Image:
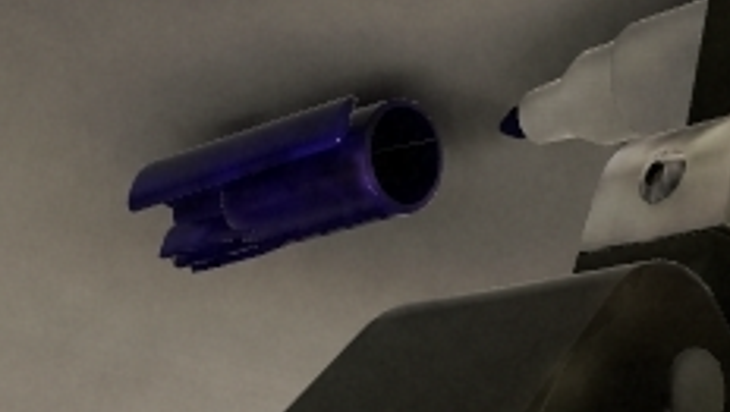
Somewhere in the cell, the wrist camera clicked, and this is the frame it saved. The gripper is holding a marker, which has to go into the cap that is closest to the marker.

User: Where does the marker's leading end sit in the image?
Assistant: [502, 128]
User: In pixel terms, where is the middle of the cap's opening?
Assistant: [405, 154]
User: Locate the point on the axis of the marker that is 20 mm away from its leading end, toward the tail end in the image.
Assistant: [605, 95]
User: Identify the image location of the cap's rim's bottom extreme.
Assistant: [414, 203]
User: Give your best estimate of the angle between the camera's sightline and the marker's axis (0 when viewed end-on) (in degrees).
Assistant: 41
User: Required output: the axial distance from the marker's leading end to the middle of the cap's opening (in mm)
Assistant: 12
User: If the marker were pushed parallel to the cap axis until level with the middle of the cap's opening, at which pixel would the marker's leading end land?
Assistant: [427, 148]
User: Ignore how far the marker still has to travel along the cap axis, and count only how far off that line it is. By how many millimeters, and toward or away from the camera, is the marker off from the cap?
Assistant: 5 mm away from the camera.
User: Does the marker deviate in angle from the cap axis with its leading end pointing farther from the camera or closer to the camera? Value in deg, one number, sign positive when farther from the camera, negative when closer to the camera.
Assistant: 14
